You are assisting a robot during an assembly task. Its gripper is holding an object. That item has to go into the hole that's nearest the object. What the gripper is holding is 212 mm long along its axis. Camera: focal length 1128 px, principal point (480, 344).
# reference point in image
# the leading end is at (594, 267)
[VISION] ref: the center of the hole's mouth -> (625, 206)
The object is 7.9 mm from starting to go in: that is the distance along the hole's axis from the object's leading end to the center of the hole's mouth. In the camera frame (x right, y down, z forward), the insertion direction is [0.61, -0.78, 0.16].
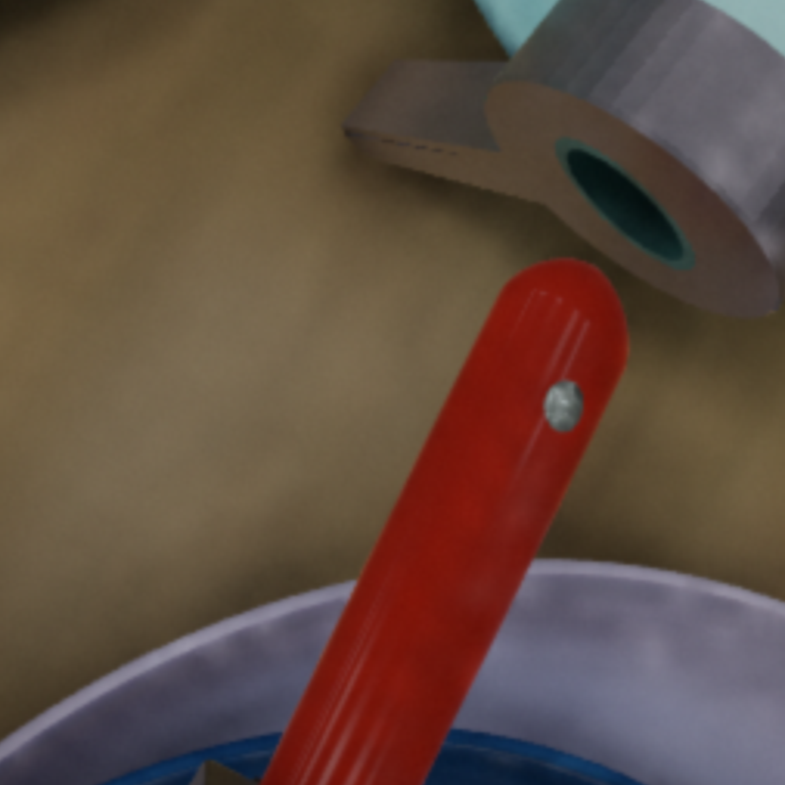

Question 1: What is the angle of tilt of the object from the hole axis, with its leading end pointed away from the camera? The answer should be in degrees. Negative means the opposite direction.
7

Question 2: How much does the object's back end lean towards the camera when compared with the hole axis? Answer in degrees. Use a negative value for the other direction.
7

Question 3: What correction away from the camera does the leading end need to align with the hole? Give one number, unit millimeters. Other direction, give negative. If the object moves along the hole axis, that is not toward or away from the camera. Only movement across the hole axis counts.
0.5

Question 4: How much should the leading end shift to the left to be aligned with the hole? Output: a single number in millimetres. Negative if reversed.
1.4

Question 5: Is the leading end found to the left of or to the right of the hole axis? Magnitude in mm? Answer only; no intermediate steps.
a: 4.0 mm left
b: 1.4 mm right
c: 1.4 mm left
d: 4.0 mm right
b

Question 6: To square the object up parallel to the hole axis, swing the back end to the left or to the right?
Left

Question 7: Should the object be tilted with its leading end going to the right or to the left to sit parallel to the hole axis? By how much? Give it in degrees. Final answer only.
Right, 10 deg

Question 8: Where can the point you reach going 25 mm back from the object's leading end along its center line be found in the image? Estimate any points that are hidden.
(492, 468)

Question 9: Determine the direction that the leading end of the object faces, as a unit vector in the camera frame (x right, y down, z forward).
[0.45, -0.85, 0.28]

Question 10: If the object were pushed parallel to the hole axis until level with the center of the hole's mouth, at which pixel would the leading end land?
(636, 213)

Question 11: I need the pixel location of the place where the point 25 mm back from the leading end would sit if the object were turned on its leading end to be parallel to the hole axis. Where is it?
(456, 448)

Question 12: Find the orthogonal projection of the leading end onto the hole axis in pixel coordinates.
(583, 260)
